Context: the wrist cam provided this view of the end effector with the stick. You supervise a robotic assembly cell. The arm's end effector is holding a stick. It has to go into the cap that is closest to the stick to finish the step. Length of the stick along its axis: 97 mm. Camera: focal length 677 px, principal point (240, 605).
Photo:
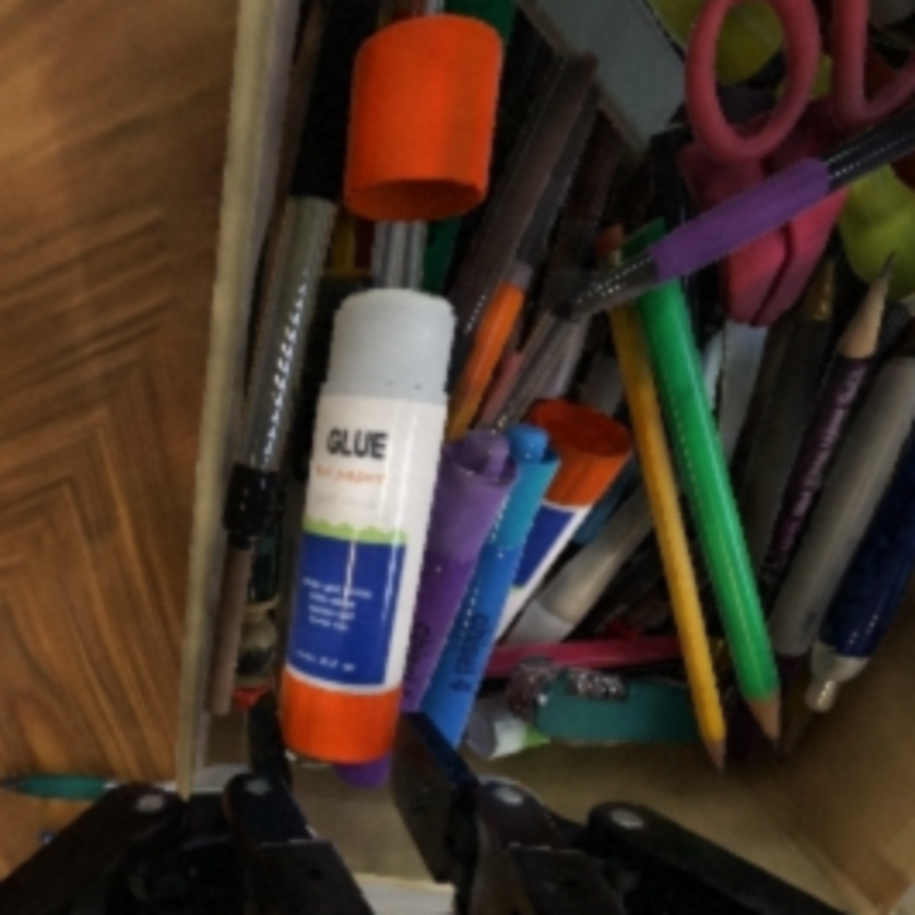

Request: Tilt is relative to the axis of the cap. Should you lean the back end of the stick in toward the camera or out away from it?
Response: away
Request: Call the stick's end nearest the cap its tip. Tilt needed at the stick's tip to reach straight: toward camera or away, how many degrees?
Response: Toward, 3.2°
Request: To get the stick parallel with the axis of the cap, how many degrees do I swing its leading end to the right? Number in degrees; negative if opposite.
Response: -2.9
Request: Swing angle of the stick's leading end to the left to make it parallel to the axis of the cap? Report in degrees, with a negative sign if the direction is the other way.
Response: 2.9
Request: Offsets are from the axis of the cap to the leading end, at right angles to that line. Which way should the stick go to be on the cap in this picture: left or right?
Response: right
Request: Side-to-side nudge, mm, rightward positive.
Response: 1.6 mm
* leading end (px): (396, 301)
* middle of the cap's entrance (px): (412, 202)
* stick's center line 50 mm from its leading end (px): (365, 545)
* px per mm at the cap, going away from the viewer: 1.7
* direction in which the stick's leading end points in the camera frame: [0.09, -0.98, -0.20]
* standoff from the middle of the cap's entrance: 19.0 mm
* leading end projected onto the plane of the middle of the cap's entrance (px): (404, 198)
